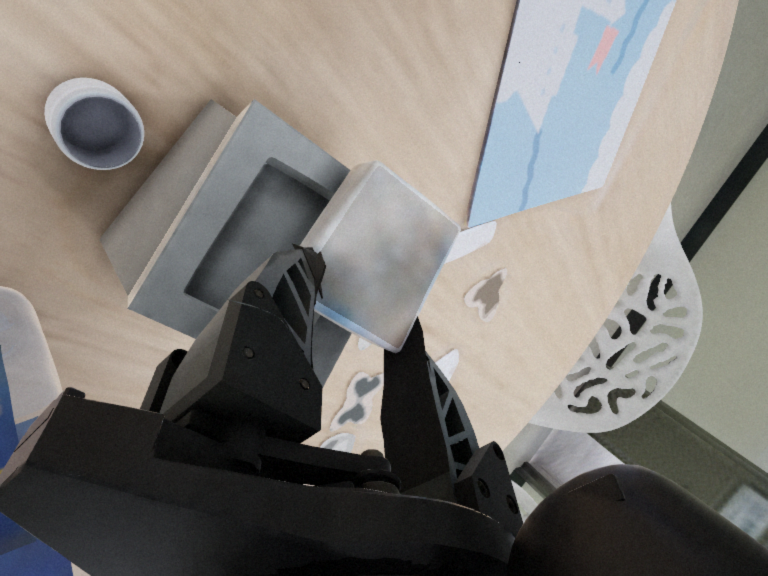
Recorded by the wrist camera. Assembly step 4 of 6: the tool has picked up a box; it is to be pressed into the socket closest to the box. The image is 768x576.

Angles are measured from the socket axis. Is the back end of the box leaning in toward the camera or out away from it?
away
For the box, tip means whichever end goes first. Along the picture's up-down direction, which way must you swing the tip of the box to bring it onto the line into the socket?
Upward
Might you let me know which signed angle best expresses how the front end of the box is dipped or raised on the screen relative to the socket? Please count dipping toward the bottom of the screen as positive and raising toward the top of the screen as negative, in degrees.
+2°
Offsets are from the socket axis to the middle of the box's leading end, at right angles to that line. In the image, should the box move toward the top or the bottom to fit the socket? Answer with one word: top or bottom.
bottom
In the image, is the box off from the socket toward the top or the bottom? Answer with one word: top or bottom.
top
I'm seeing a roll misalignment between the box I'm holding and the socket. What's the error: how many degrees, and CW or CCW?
4° CW
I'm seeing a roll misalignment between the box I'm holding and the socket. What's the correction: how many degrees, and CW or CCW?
4° CCW
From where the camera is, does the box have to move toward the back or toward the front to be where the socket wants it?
front
